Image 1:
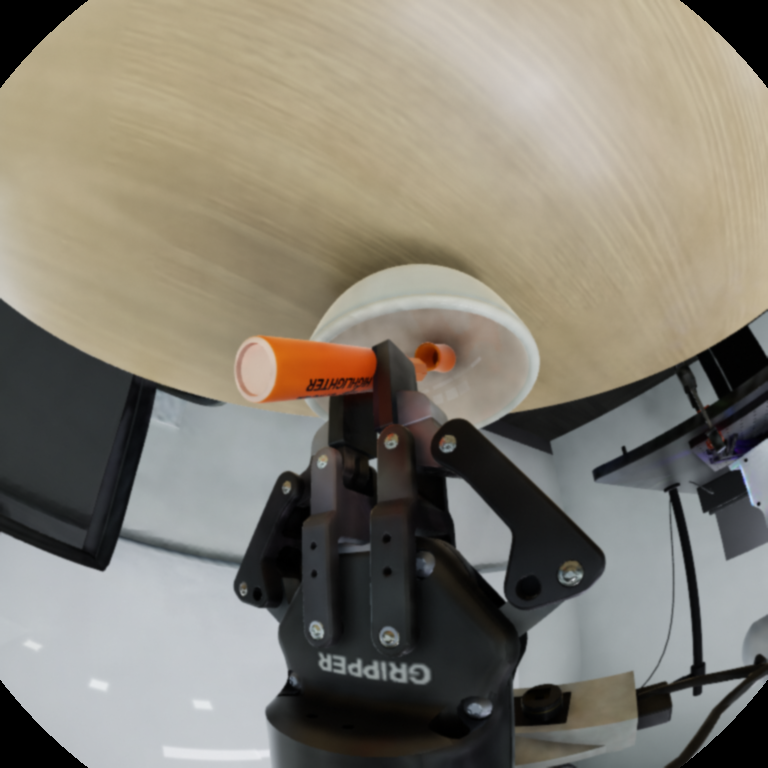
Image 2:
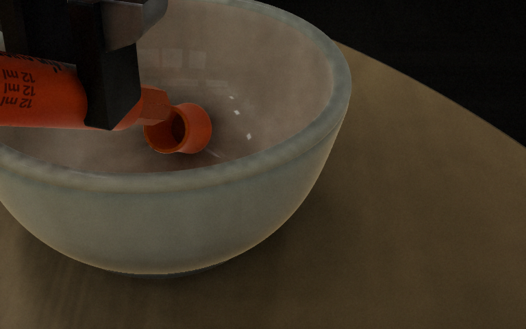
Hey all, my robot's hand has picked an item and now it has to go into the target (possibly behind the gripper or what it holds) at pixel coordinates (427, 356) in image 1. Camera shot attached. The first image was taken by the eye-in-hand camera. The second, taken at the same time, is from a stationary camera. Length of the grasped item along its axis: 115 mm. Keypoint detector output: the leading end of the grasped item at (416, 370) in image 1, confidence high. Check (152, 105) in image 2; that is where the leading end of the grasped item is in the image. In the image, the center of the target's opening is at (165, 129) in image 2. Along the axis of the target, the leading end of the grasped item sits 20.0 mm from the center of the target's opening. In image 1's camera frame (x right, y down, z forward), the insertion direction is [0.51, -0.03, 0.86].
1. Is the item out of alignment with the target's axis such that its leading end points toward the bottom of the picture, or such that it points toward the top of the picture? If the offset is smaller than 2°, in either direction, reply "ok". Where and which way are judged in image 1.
ok
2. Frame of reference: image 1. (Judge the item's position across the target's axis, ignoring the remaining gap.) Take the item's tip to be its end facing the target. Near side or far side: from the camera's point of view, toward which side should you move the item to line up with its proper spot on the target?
Far side
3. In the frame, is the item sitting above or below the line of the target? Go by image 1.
Below
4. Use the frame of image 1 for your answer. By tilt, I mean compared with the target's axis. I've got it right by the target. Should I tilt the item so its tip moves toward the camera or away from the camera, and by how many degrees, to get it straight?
Tip toward the camera, 4°
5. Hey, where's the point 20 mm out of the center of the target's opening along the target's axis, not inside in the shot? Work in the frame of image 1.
(412, 355)
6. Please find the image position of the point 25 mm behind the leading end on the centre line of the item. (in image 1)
(397, 370)
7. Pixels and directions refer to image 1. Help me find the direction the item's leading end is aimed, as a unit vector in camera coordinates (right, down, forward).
[0.45, -0.03, 0.89]
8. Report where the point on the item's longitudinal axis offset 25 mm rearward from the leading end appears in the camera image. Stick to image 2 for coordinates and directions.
(119, 101)
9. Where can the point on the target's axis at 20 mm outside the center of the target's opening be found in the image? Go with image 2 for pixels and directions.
(145, 129)
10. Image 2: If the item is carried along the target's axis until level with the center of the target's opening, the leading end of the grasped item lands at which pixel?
(172, 106)
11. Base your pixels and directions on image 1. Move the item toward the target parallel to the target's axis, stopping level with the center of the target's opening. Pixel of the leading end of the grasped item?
(430, 370)
